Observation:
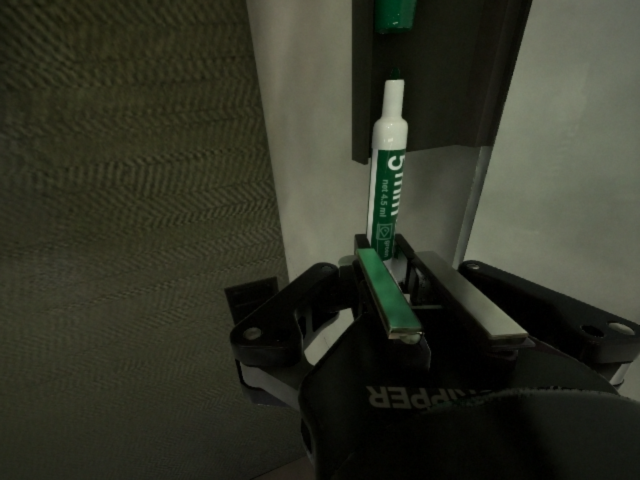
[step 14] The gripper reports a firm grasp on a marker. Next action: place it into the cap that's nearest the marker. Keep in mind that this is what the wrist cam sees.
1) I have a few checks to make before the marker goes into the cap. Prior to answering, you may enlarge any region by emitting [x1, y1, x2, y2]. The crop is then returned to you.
[310, 20, 450, 160]
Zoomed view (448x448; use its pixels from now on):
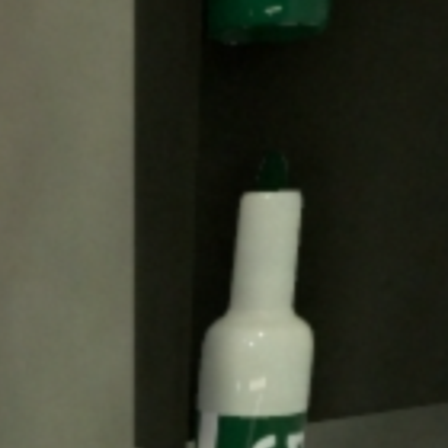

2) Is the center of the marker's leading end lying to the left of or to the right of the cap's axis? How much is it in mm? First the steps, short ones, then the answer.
Leading end at x=275, y=151, cap at x=265, y=33
Gap along the axis ≈ 13.1 mm
Pushed straight in, it lands at x=287, y=35
Its miss has a component of 21.8 px right
Scale that way ≈ 7.72 px/mm
Offset = 21.8 / 7.72 = 2.8 mm
=> Right, 2.8 mm

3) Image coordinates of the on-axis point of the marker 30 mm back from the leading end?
x=254, y=374

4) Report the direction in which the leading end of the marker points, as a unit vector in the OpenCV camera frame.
[-0.03, -0.88, -0.48]

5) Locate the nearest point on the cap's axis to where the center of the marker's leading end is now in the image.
x=255, y=151
